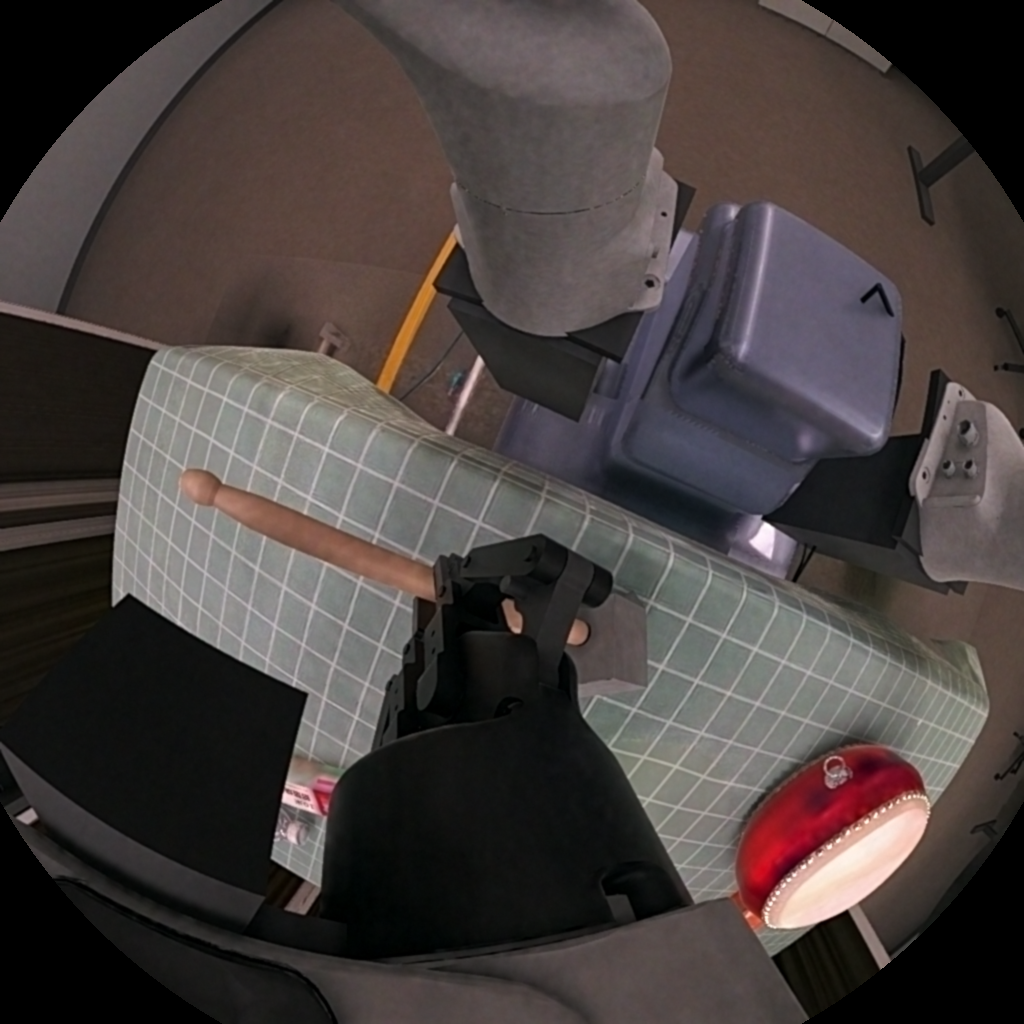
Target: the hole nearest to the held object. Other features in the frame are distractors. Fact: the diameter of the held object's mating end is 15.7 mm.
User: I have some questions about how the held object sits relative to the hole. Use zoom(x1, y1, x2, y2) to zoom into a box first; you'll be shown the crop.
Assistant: zoom(540, 590, 640, 690)
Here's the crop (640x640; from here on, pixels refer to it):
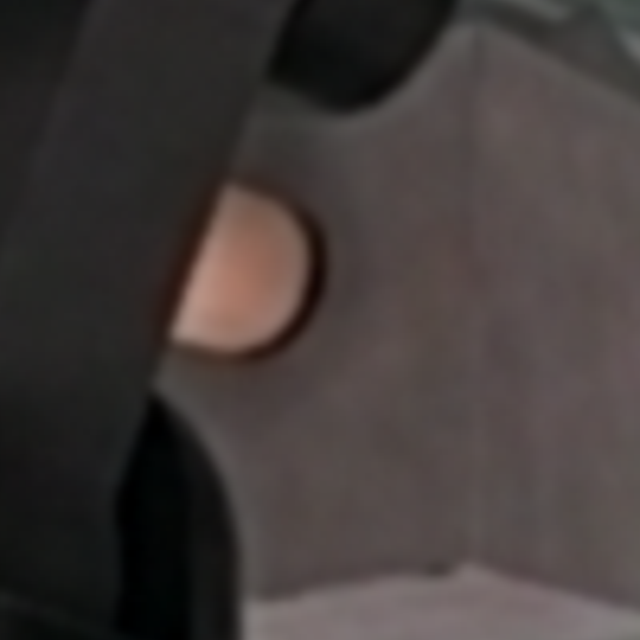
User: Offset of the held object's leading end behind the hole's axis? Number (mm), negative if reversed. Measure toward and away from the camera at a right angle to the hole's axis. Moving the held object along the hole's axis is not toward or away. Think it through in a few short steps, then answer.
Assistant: Leading end at (262, 279), hole at (264, 279)
Gap along the axis ≈ 2.1 mm
Pushed straight in, it lands at (275, 284)
Its miss has a component of 12.6 px toward the viewer
Scale that way ≈ 6.97 px/mm
Offset = 12.6 / 6.97 = 1.8 mm
Final answer: -1.8
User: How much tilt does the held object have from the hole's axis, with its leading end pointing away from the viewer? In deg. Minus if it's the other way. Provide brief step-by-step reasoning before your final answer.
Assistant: If it were straight, the held object would be seen about 45° from end-on
It's seen about 43° from end-on
Its back end leans 45 - 43 = 2° toward the viewer, so its leading end points away from the viewer
Final answer: 2
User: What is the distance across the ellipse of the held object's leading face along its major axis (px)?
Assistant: 143
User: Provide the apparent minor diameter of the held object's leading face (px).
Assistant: 103
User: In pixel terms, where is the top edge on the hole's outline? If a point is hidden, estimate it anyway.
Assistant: (295, 202)
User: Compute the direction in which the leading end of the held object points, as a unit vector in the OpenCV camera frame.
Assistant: [0.76, 0.39, 0.52]
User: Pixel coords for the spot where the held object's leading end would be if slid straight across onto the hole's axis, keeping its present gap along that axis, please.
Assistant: (250, 274)
